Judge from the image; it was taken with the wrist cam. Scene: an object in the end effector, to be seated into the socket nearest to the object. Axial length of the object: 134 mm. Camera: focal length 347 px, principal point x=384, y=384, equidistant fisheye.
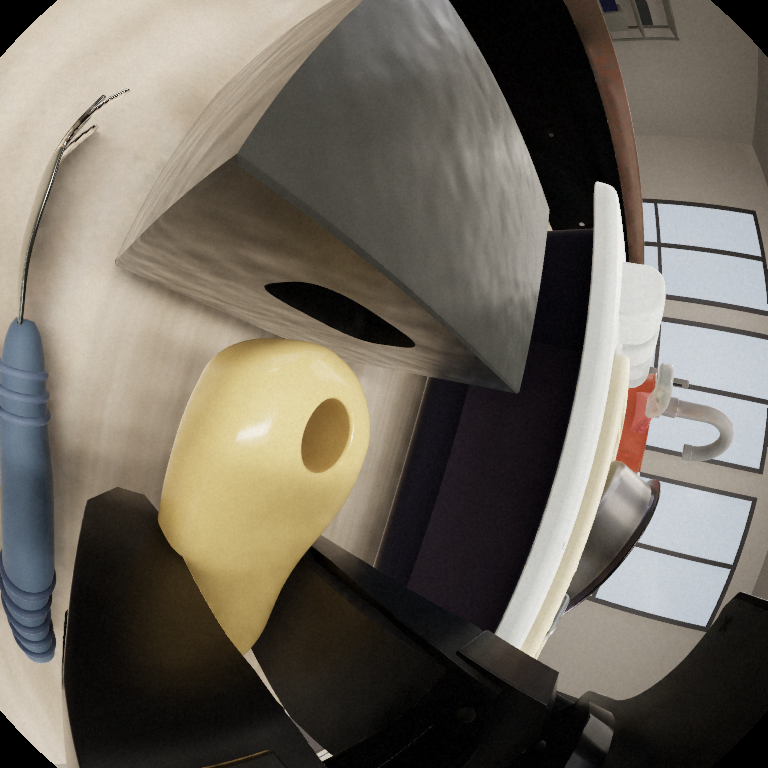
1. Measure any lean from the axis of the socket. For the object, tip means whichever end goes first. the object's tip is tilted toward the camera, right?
no
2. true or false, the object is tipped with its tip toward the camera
false
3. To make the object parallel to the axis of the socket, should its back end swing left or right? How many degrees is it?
Right, 5 degrees
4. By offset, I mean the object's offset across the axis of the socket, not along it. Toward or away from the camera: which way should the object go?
Away from the camera
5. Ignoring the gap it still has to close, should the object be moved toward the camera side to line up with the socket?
No
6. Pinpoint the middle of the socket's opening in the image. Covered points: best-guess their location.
x=344, y=318
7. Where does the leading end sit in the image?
x=314, y=348
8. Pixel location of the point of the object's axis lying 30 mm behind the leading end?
x=242, y=546
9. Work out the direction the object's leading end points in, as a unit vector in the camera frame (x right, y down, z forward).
[0.32, -0.91, 0.26]
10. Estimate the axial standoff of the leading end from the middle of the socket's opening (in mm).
7.4 mm
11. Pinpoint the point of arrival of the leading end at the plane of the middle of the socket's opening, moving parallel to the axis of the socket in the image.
x=330, y=301
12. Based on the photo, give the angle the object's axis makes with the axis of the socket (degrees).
10 degrees
